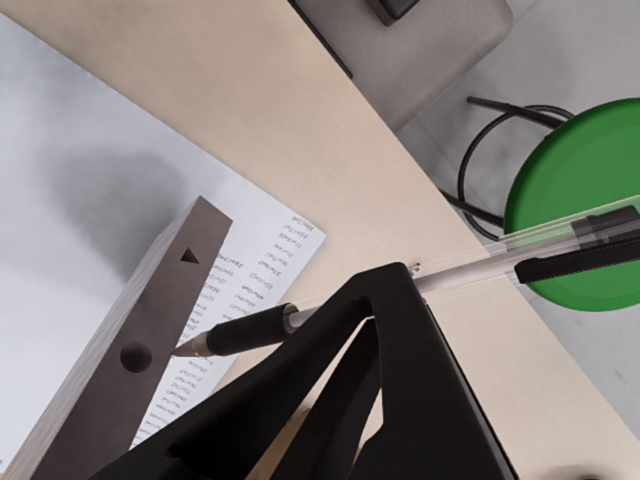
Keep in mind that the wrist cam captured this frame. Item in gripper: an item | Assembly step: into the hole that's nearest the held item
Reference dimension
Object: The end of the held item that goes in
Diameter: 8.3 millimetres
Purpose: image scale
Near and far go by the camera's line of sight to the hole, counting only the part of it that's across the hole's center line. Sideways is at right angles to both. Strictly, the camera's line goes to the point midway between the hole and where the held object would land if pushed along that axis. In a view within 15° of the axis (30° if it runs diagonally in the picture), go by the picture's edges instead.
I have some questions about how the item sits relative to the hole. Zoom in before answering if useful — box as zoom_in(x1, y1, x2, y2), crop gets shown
zoom_in(70, 250, 240, 420)
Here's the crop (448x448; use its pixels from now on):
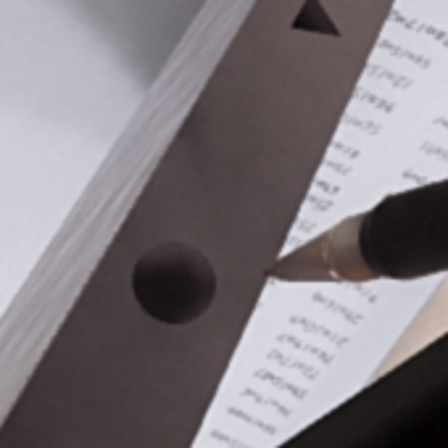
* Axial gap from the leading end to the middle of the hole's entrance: 10.0 mm

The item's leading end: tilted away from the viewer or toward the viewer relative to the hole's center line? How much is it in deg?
3° toward

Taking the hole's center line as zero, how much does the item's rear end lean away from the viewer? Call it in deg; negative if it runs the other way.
3
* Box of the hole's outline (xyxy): [132, 240, 216, 324]
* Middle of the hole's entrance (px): (175, 281)
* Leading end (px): (265, 274)
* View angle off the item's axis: 40°

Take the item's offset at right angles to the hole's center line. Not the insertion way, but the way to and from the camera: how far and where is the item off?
4.7 mm too far from the camera

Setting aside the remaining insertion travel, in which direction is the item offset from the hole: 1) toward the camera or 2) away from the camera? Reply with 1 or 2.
2
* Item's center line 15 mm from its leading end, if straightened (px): (327, 232)
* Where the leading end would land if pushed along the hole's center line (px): (227, 299)

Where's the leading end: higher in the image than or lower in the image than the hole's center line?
Lower

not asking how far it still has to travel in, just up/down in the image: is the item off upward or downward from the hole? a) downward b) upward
a

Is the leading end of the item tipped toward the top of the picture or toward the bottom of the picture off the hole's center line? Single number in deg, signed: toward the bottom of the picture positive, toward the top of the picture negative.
-13

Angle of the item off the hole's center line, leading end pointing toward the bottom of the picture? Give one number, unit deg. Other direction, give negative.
-13
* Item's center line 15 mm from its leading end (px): (344, 252)
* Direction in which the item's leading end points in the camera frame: [-0.83, 0.31, 0.47]
